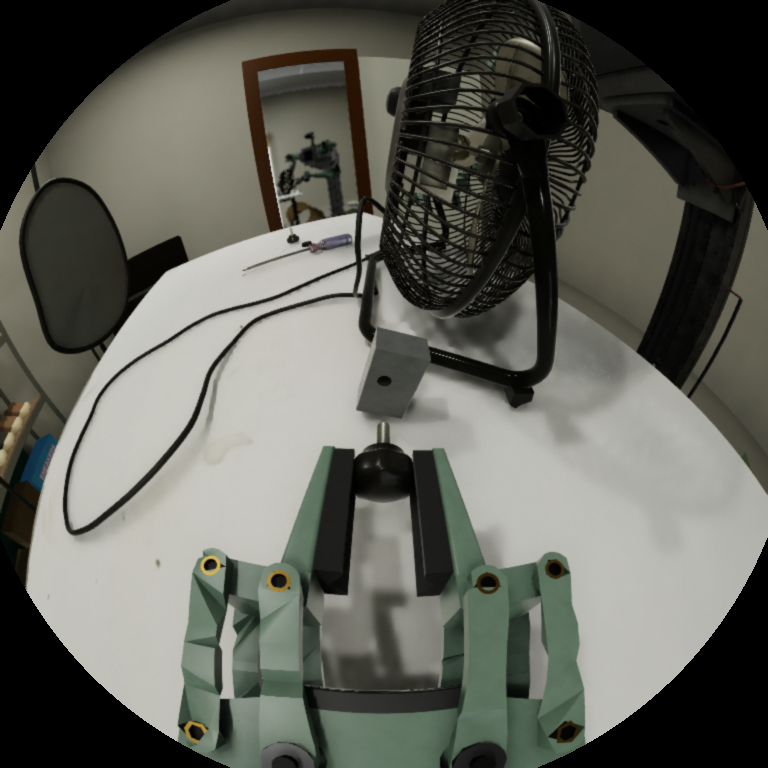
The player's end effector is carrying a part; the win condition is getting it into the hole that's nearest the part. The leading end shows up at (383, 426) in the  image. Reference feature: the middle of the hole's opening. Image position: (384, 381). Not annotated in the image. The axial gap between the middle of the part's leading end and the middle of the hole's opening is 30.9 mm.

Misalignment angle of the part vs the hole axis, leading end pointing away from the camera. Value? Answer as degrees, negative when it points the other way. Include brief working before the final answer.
Leading end at (383, 426)
30 mm back along its center line: (382, 482)
If it were straight, that would be at (382, 486)
The difference has a component of 3.4 px closer to the camera
At about 1.13 px/mm, that's 3.4 / 1.13 = 3.0 mm
Its back end leans asin(3.0 / 30) = 6° that way, so its leading end points farther from the camera
Answer: 6

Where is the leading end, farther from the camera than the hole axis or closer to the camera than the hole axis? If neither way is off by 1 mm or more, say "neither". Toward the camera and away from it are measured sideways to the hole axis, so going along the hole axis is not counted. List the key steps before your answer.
Leading end at (383, 426), hole at (384, 381)
Gap along the axis ≈ 30.9 mm
Pushed straight in, it lands at (384, 380)
Its miss has a component of 0.6 px closer to the camera
Scale that way ≈ 1.38 px/mm
Offset = 0.6 / 1.38 = 0.4 mm
Answer: neither

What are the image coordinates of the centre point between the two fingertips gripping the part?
(383, 471)

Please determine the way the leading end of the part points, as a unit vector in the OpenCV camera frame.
[0.01, -0.61, 0.79]

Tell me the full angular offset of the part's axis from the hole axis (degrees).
6 degrees
